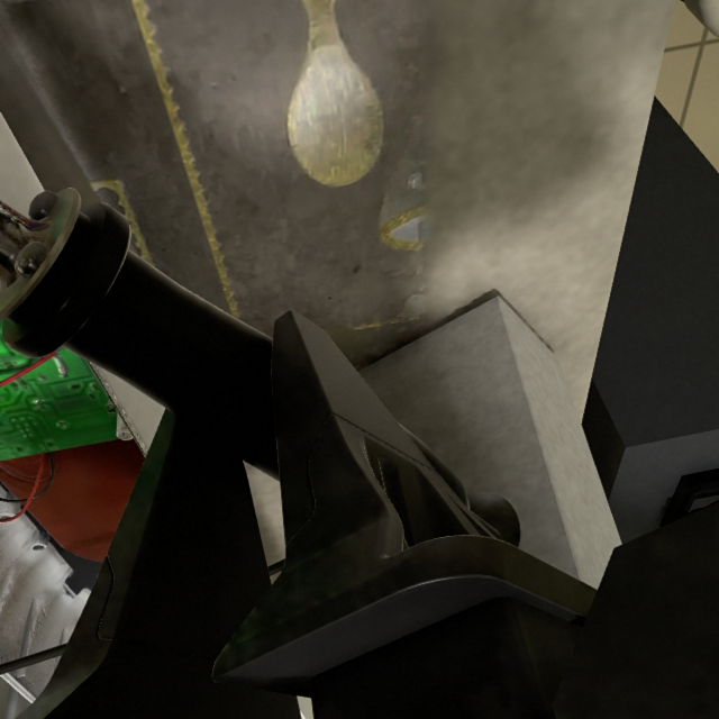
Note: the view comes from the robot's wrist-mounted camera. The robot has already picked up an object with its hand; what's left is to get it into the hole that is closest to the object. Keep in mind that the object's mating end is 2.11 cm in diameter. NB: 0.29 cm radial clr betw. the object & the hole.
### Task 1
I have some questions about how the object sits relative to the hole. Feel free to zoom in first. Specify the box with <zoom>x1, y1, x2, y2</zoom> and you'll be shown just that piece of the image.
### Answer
<zoom>410, 390, 690, 670</zoom>
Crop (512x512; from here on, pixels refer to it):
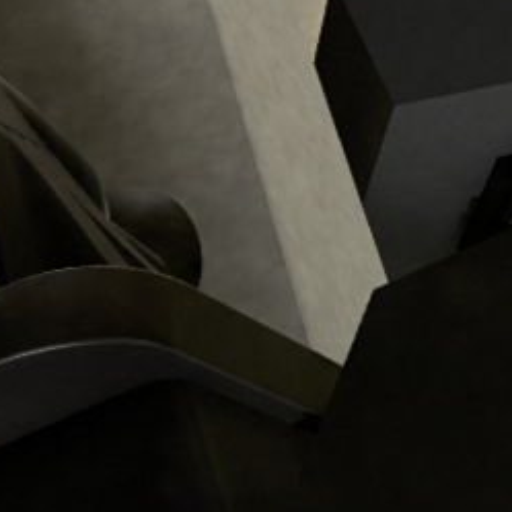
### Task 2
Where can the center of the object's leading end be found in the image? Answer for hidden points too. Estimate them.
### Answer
[144, 278]
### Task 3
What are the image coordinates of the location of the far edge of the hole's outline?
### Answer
[63, 233]
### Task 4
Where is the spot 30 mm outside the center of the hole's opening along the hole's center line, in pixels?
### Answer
[20, 208]
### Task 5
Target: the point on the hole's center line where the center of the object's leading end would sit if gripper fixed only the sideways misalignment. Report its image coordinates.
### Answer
[65, 234]
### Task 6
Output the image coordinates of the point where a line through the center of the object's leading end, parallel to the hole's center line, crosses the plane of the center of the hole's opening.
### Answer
[202, 311]
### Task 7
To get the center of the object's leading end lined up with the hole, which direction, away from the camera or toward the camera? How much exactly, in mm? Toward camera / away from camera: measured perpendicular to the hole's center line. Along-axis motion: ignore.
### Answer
away, 15.5 mm
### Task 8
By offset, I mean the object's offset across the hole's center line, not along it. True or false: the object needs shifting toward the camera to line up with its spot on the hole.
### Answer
False
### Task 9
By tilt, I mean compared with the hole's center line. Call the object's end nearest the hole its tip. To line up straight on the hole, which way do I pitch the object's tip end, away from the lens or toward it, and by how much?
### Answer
Away from the lens, 4°
